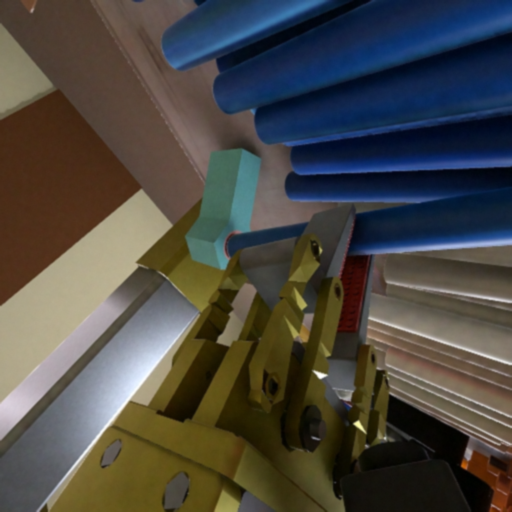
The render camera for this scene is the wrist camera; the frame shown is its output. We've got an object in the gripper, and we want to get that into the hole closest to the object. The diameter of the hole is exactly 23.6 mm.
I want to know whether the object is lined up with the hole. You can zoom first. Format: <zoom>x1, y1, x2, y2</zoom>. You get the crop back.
<zoom>170, 190, 270, 290</zoom>
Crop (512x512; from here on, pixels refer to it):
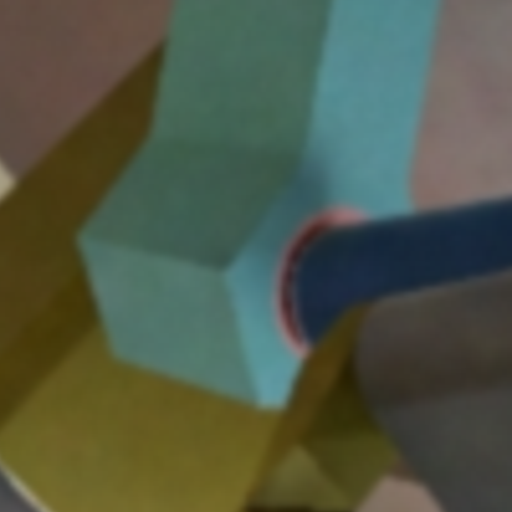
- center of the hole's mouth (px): (336, 287)
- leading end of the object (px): (343, 299)
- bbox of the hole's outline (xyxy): [281, 215, 387, 357]
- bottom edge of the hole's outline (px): (320, 357)
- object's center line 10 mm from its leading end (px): (387, 294)
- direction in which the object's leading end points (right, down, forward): [-0.72, 0.06, 0.69]
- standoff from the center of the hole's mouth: 9.8 mm
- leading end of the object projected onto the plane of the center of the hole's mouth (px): (302, 289)
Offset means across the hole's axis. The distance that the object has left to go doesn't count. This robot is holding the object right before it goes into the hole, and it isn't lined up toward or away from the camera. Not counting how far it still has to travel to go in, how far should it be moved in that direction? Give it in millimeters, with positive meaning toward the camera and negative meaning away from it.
-7.3 mm
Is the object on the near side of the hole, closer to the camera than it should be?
Yes
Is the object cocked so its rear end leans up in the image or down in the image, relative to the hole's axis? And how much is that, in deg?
13.4° up
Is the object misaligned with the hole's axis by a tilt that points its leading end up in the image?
no
